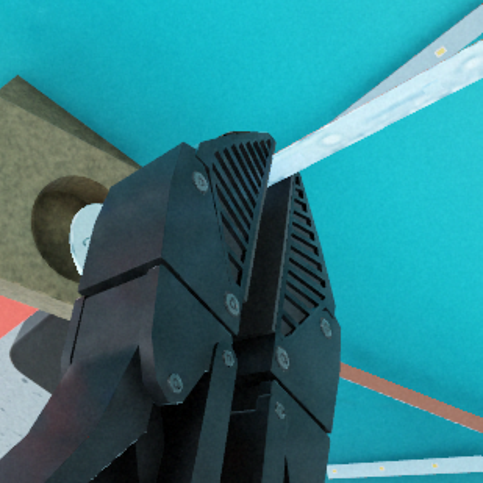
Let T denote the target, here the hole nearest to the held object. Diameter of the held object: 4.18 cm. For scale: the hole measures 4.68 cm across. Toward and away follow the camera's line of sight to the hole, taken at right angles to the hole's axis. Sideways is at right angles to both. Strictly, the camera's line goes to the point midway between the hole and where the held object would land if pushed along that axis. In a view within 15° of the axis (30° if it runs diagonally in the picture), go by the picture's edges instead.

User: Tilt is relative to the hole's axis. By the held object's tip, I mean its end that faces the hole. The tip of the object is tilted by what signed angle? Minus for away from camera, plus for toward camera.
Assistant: +18°
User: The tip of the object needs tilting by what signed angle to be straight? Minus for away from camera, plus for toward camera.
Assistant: -18°
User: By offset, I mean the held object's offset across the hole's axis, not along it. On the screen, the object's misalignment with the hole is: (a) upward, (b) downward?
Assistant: (b) downward
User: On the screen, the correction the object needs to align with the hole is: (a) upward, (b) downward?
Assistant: (a) upward
